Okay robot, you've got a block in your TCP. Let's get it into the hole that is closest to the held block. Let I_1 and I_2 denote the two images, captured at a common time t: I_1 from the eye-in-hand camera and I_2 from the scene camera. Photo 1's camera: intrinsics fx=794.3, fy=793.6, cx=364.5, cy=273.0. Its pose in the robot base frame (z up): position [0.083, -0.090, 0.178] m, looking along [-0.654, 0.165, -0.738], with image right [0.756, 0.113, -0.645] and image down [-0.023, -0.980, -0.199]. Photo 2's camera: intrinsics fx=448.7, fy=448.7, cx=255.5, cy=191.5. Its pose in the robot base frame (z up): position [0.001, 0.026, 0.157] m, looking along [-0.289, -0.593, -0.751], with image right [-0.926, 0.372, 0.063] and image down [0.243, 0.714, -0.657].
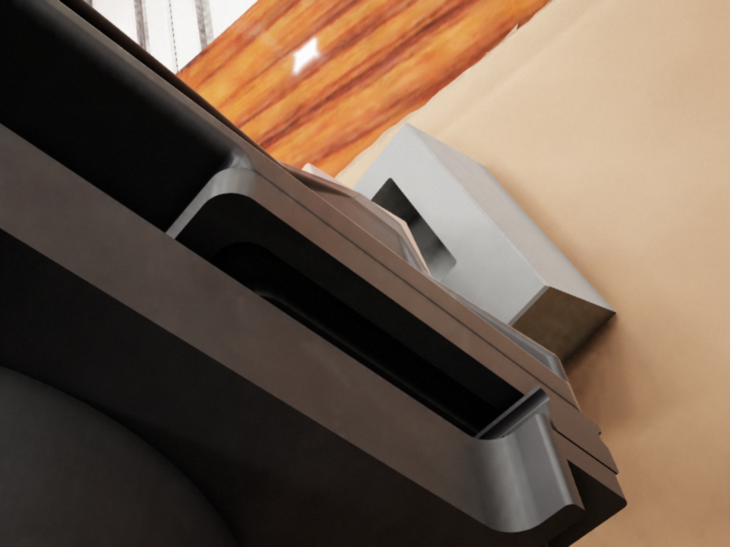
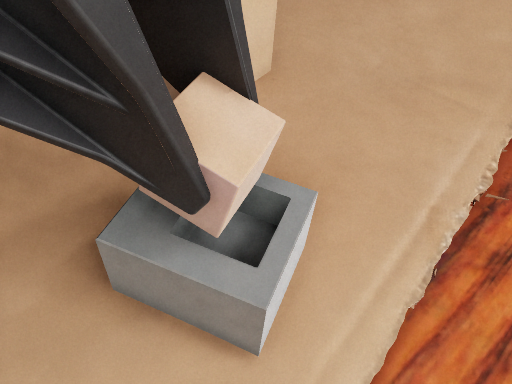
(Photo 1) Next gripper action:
Swing the block's tail end 9° down in the image and 10° towards the camera, pivoting on its leading end. Roll it 4° counterclockwise, as seen from its tail end. Shift the block 9 mm up in the image and 9 mm away from the camera. Then push it straight in.
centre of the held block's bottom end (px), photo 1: (380, 308)
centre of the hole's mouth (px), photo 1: (380, 266)
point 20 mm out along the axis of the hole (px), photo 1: (319, 246)
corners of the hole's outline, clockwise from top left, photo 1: (390, 176), (458, 261), (369, 359), (313, 269)
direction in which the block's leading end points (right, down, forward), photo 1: [0.71, 0.38, 0.59]
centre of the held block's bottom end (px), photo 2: (202, 183)
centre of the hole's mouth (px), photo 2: (232, 214)
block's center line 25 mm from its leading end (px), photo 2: (216, 133)
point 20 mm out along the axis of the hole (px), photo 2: (234, 172)
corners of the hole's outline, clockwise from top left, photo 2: (212, 169), (291, 197), (257, 268), (168, 233)
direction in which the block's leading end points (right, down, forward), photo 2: [-0.26, 0.53, 0.81]
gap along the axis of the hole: 6 mm
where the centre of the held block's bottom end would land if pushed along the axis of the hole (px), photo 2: (202, 195)
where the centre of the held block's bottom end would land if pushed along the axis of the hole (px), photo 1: (398, 313)
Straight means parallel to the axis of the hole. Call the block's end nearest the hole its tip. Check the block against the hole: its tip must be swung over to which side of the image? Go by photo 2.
Right
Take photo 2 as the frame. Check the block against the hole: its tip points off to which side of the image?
Left
